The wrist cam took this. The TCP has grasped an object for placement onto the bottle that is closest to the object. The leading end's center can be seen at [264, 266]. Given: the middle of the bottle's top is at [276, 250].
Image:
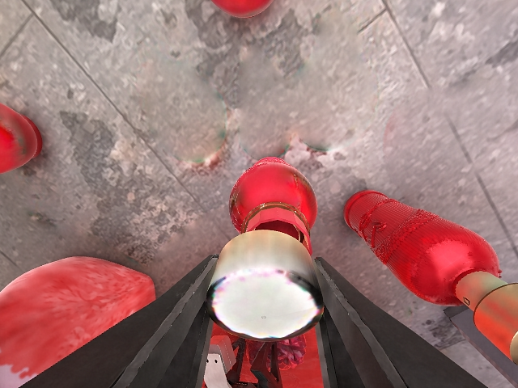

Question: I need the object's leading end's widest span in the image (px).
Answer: 93 px
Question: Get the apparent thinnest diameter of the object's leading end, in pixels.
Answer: 67 px
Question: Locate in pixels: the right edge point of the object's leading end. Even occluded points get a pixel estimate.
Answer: [311, 266]
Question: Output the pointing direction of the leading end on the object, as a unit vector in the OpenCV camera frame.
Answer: [0.05, -0.46, 0.89]
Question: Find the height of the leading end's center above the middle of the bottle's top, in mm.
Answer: 14.9 mm
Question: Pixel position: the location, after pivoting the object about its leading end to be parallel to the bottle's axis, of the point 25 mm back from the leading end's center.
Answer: [263, 307]
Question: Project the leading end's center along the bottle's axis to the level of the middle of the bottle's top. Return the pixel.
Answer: [265, 250]
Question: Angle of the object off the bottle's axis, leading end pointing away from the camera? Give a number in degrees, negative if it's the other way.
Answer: -13
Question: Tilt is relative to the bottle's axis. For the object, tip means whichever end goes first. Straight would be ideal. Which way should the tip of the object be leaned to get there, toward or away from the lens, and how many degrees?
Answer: Away from the lens, 13°
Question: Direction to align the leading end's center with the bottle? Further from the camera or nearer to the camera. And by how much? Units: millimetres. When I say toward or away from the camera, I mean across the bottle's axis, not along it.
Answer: further, 0.5 mm
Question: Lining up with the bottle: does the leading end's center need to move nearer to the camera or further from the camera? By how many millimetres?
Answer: further, 0.5 mm
